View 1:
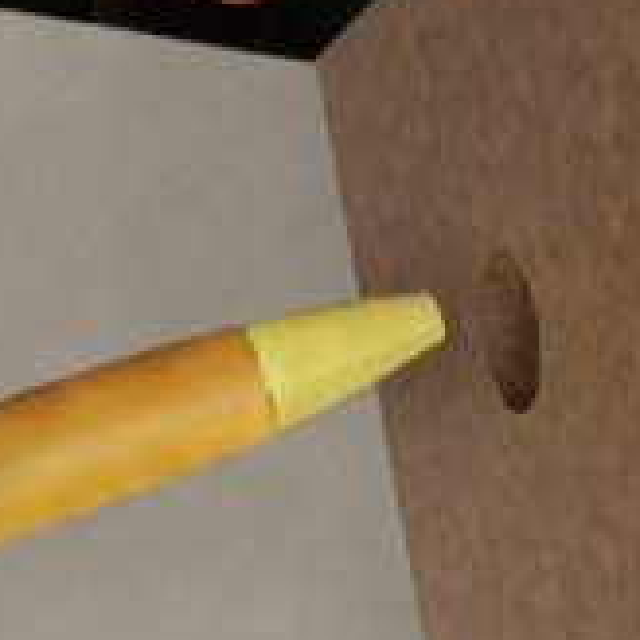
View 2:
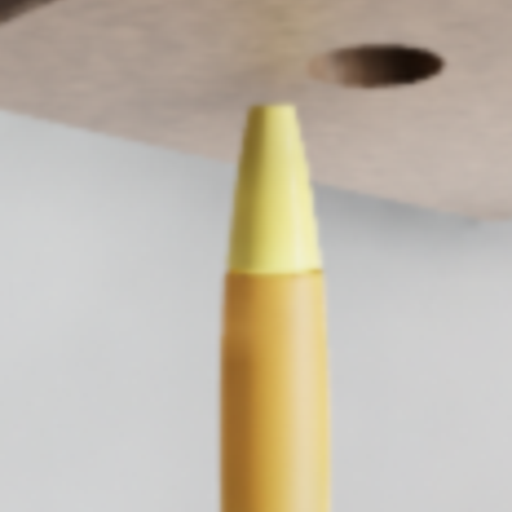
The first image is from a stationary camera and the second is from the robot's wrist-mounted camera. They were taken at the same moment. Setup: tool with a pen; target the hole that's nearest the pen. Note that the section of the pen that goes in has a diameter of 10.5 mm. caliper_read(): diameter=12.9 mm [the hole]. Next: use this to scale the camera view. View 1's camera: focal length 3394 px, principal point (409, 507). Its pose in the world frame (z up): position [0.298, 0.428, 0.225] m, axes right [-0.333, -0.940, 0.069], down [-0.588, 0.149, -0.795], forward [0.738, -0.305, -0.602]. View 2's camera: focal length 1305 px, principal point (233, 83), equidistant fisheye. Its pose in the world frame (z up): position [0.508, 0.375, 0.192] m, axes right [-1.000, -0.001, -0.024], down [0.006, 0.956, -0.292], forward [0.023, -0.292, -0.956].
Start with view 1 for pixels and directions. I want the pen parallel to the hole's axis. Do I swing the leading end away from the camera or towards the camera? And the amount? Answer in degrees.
Away, 8 deg
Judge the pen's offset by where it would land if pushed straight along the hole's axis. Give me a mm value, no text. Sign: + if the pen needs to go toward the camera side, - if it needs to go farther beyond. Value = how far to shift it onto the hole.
10.2
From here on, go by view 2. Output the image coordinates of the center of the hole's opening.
(374, 67)
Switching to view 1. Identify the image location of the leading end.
(436, 313)
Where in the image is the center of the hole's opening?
(509, 330)
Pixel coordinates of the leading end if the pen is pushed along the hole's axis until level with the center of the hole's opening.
(463, 310)
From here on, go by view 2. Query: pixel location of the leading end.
(271, 105)
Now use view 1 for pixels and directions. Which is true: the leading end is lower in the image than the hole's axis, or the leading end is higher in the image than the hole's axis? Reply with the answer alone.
Higher
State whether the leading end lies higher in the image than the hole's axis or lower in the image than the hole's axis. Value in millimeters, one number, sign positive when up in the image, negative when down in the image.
2.1
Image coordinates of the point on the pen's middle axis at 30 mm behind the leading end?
(84, 440)
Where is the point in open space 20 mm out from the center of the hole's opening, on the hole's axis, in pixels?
(264, 366)
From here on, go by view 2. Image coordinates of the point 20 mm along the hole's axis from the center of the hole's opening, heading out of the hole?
(380, 283)
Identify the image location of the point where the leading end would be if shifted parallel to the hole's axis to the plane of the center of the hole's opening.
(271, 81)
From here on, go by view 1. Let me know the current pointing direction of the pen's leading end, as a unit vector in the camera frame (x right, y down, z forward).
[0.93, -0.34, 0.16]
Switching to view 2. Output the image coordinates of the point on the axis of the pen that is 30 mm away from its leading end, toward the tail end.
(274, 419)
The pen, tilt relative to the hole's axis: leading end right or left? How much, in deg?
0 deg
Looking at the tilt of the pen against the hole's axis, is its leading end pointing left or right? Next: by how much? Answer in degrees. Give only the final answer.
0 deg
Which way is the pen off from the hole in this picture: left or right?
left
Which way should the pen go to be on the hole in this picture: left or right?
right
